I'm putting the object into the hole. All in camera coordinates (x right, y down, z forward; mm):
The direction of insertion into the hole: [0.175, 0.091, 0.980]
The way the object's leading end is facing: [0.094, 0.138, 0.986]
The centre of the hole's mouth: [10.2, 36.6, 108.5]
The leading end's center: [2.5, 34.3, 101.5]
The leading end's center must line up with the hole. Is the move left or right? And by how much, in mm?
6.3 mm right

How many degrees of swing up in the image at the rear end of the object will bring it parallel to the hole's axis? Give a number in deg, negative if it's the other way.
-3

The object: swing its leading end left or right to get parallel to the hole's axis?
Right
